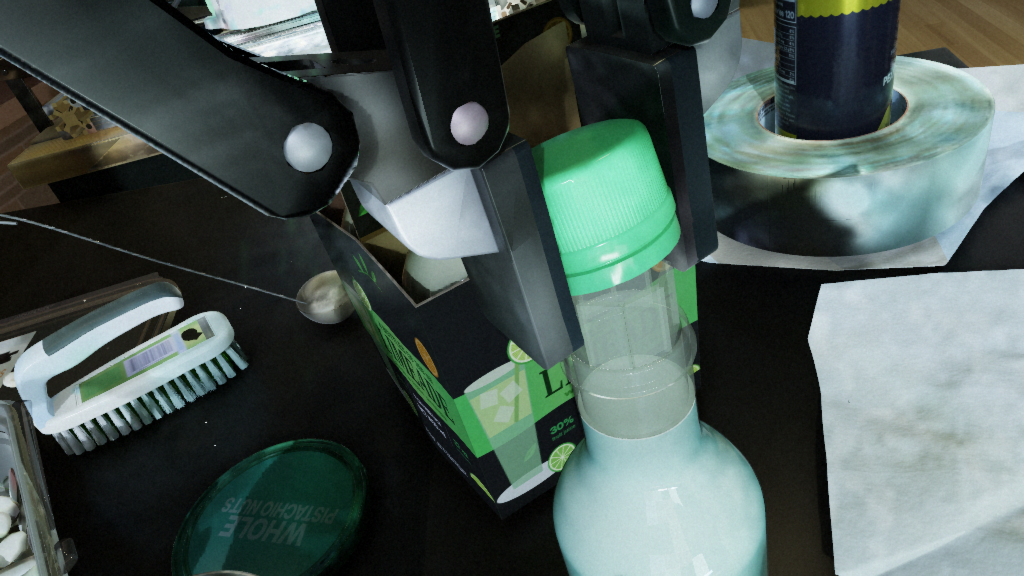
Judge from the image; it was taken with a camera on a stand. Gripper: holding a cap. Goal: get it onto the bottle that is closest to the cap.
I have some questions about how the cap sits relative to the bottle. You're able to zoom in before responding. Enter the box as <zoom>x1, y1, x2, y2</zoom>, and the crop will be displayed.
<zoom>490, 100, 830, 440</zoom>
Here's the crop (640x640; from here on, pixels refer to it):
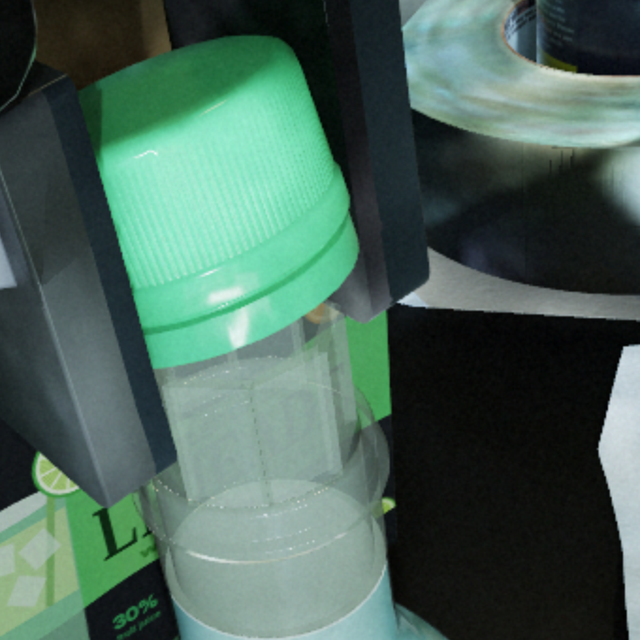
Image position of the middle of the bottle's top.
[230, 322]
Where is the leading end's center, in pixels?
[217, 290]
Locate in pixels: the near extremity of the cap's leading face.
[223, 355]
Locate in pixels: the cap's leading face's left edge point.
[82, 338]
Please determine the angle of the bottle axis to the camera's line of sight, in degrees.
54.4°
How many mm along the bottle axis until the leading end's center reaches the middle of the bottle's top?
7.6 mm
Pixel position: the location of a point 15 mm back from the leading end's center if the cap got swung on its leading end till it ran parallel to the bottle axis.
[188, 137]
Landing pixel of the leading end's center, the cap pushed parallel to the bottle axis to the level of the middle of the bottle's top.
[230, 359]
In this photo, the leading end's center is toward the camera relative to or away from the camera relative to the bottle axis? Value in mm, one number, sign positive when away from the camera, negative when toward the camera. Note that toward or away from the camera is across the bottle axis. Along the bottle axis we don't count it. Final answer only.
-5.6
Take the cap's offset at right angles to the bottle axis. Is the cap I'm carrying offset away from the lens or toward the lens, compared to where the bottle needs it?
It's offset toward the lens.
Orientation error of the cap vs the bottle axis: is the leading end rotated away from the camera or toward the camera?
Toward
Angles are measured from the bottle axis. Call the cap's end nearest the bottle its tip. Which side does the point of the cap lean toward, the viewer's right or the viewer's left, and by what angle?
The viewer's right, 10.0°
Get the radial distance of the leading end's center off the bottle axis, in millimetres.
5.7 mm
